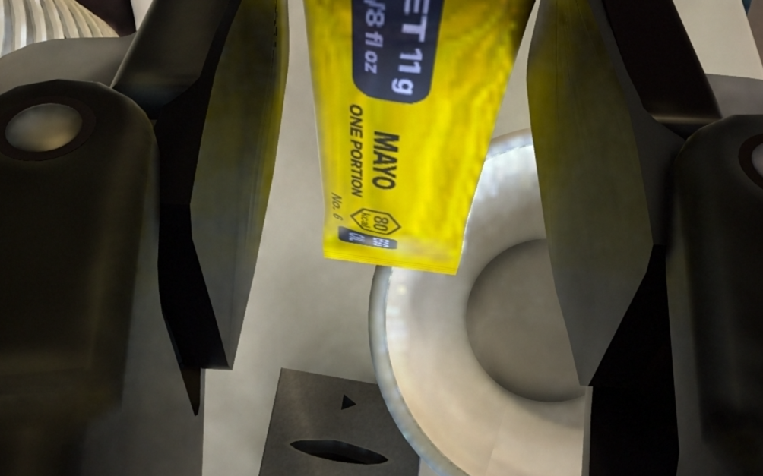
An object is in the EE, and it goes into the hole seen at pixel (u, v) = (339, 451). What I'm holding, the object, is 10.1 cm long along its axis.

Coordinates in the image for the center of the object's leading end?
[389, 265]
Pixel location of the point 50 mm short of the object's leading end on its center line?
[402, 144]
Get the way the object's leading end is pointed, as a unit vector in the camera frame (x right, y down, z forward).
[-0.03, 0.41, 0.91]
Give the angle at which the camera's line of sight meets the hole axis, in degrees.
14°
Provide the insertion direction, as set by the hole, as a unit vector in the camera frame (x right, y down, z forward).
[-0.14, 0.48, 0.87]
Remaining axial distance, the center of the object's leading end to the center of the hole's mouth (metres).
Unclear when looking along the axis: probably 0.0760 to 0.1000 m. A side view would settle it.
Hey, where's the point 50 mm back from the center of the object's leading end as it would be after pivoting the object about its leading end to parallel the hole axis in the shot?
[436, 125]
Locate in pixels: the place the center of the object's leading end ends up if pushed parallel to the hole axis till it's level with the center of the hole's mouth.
[351, 380]
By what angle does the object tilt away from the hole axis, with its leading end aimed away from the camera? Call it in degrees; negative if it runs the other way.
6
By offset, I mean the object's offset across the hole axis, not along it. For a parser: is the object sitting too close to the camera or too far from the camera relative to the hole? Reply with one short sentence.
It is too far from the camera.
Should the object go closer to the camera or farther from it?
Closer
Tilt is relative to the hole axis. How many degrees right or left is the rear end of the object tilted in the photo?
5° left.
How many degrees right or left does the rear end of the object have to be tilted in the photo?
5° right.
